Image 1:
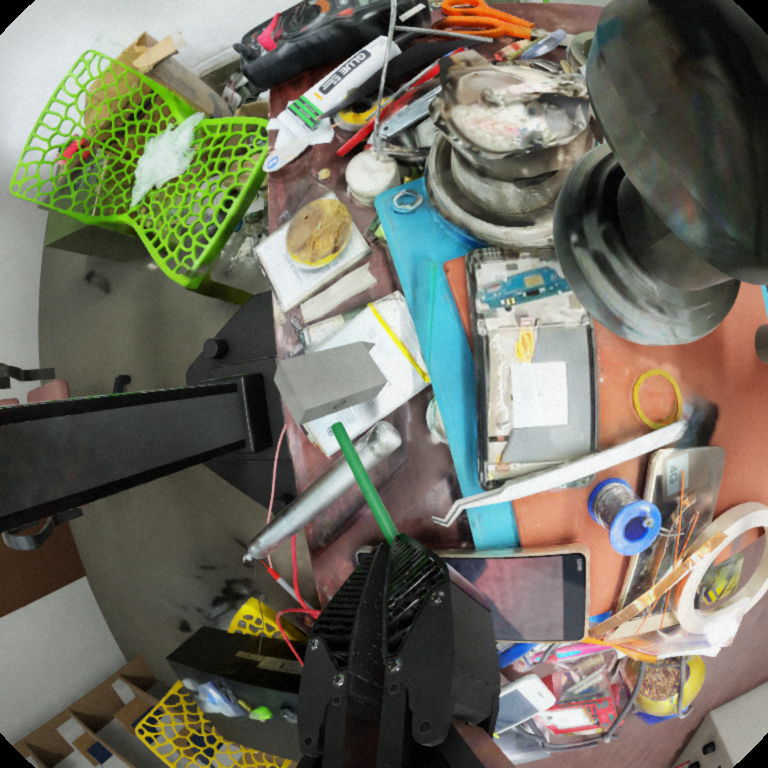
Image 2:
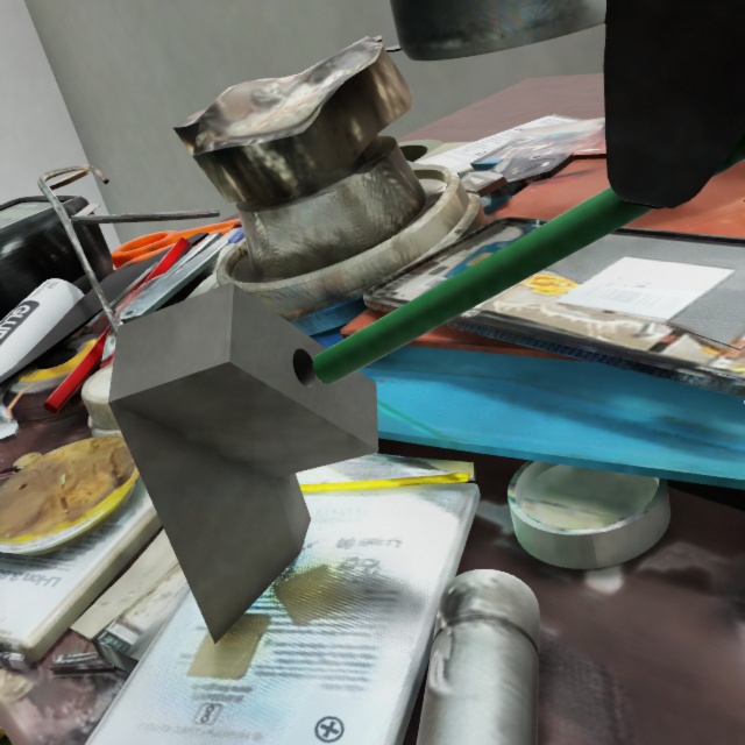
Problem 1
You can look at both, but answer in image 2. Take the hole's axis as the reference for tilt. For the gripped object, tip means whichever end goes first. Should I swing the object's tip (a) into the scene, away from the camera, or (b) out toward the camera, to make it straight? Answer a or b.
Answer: b

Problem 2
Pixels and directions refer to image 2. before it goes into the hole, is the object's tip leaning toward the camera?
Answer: no

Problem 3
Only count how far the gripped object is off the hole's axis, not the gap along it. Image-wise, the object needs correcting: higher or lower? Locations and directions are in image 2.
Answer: Higher

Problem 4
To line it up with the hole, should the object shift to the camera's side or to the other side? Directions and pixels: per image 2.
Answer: the other side

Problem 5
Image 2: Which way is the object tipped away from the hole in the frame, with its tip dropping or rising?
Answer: dropping

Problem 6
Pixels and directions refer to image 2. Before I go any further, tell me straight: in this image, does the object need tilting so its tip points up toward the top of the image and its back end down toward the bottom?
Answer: Yes
